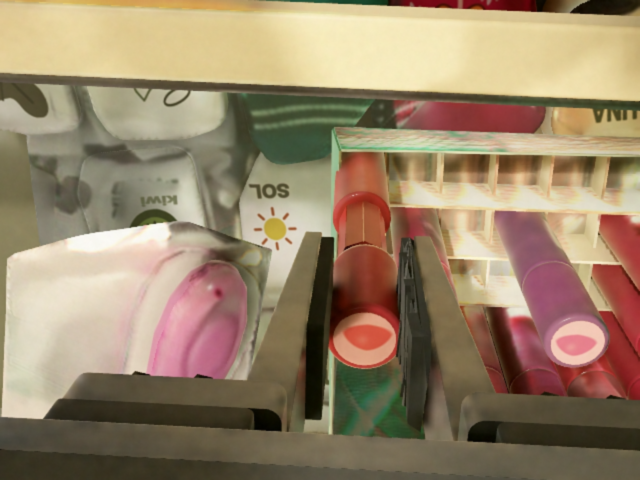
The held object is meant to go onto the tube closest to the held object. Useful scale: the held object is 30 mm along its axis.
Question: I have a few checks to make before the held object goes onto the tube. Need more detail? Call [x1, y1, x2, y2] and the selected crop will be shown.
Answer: [310, 230, 460, 380]
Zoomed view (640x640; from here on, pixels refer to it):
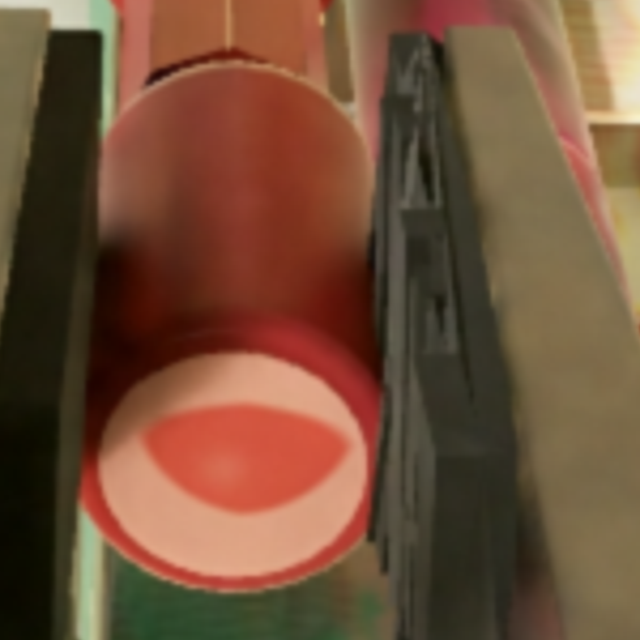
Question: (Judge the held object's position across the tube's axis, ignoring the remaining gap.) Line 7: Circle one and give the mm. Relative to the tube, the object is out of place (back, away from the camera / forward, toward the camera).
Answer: Back, away from the camera, 2.2 mm
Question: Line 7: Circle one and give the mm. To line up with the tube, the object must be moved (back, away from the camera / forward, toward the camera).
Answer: Forward, toward the camera, 2.2 mm
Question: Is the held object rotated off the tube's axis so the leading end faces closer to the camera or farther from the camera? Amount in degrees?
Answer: Farther, 0.6°
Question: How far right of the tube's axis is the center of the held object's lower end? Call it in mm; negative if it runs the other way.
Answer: 0.5
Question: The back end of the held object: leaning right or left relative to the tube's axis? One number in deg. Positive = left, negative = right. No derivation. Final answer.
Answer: 0.8
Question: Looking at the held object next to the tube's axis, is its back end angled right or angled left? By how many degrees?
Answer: Left, 0.8°
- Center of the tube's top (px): (225, 142)
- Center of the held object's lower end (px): (233, 184)
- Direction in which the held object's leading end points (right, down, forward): [0.06, -0.44, 0.90]
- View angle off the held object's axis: 28.7°
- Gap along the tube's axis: 1.2 mm
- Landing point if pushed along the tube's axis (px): (233, 174)
